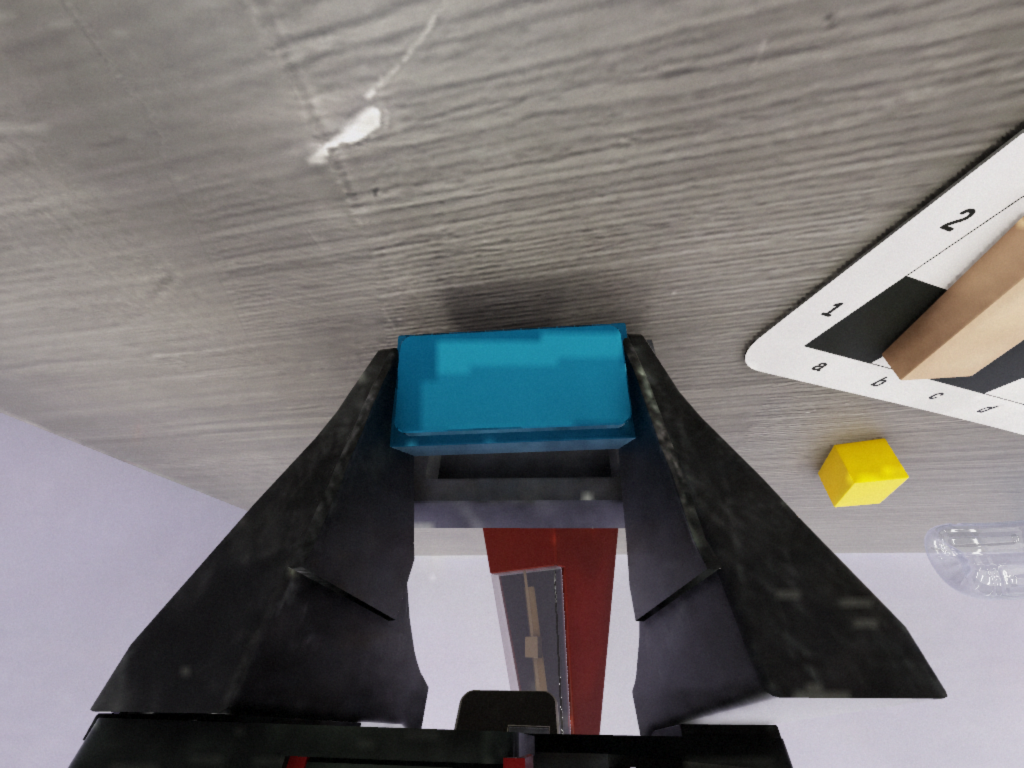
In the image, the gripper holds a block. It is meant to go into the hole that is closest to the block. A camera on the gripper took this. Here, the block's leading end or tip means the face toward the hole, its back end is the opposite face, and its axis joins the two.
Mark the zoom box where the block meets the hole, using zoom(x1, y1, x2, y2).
zoom(310, 170, 730, 590)
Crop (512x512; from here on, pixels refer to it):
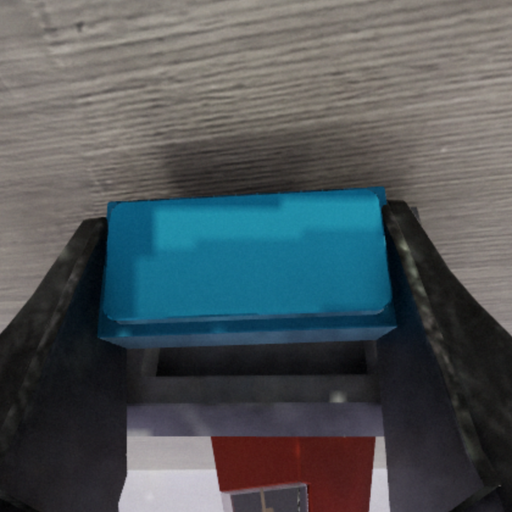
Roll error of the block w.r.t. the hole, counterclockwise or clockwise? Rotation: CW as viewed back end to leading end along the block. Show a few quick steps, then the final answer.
Across its leading end, its midline runs from (129, 288) to (375, 277)
Matched to the hole, that would run from (129, 284) to (376, 280)
So it's rolled about 2° counterclockwise
Answer: counterclockwise
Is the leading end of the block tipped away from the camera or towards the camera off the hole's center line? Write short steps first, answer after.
If it were straight, the block would be seen about 33° from end-on
It's seen about 16° from end-on
Its back end leans 33 - 16 = 17° towards the camera, so its leading end points away from the camera
Answer: away
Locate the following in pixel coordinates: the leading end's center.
(250, 282)
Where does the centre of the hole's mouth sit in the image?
(256, 320)
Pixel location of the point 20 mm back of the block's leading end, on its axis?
(244, 258)
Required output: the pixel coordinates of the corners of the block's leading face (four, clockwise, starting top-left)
(132, 231), (368, 219), (383, 339), (126, 349)
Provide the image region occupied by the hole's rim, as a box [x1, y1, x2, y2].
[140, 270, 377, 376]
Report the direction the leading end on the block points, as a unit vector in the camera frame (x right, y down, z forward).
[0.07, 0.31, 0.95]
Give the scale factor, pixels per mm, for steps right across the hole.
3.4
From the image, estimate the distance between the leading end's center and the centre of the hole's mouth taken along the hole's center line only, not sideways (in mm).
21.5 mm
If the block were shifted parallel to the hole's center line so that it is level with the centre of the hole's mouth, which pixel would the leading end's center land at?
(256, 321)
